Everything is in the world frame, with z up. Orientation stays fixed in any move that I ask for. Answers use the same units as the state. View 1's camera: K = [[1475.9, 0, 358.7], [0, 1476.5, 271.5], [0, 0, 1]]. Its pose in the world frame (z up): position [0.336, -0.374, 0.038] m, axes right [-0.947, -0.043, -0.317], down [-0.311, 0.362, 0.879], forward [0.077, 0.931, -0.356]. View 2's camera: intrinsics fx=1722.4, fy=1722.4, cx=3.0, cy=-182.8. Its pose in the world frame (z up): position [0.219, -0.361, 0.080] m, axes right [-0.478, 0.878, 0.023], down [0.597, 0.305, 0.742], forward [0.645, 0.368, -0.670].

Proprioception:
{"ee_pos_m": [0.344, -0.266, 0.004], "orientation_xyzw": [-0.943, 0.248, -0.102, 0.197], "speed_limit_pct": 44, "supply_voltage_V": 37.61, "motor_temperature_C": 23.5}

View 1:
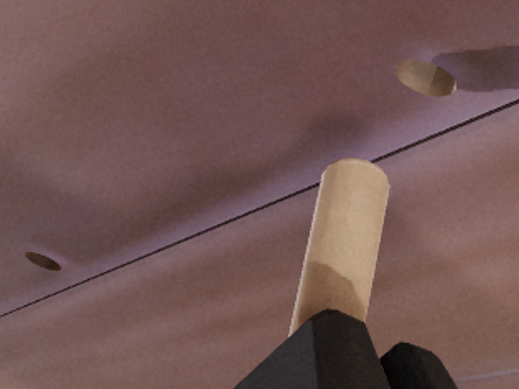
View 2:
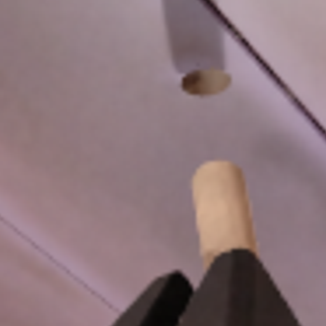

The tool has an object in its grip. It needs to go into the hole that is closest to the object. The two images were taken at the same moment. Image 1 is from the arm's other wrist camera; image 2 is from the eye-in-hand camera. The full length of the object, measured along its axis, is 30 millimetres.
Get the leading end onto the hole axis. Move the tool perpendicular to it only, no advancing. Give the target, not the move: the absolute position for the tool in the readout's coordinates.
[0.341, -0.268, 0.004]

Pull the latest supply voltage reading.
37.61 V

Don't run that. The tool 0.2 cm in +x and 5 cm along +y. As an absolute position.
[0.346, -0.216, 0.004]
